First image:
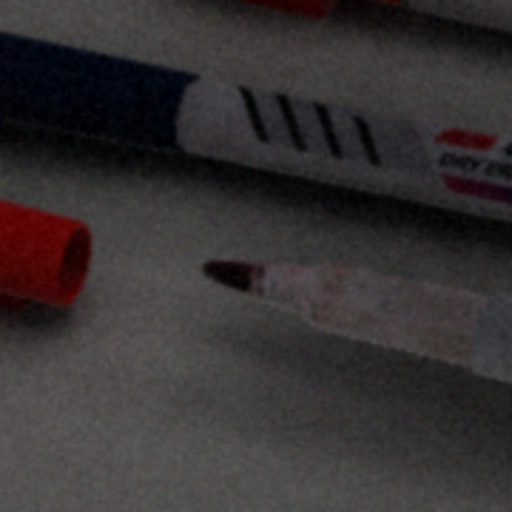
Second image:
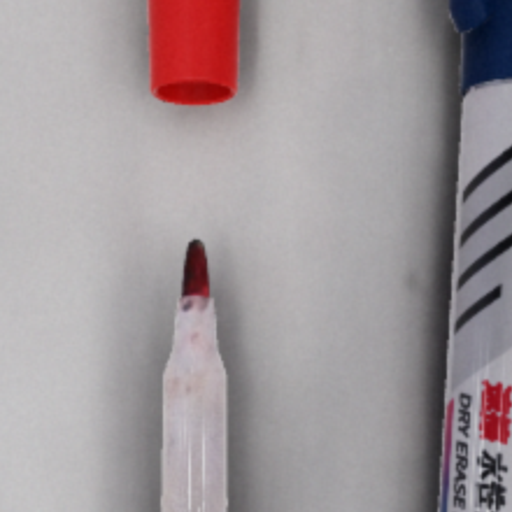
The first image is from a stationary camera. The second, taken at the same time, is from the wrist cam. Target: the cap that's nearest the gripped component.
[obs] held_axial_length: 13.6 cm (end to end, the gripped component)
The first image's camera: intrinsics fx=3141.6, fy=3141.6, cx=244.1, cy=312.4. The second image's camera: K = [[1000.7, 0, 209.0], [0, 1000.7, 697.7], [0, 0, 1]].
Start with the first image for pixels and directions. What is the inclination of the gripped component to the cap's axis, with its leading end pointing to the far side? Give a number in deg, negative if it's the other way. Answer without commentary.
1
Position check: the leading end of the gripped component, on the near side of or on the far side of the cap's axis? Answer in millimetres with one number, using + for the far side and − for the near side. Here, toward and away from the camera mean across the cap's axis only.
-2.5
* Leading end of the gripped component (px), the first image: [203, 267]
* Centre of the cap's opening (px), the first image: [74, 264]
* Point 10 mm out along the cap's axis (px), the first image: [148, 283]
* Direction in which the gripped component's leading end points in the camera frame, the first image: [-0.92, -0.22, 0.32]
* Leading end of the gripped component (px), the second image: [196, 239]
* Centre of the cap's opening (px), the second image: [193, 93]
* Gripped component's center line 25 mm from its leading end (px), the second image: [194, 446]
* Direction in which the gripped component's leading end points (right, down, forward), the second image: [0.01, -0.96, -0.26]
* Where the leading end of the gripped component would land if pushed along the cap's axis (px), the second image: [195, 83]
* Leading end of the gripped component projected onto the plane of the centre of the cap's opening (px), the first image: [74, 235]
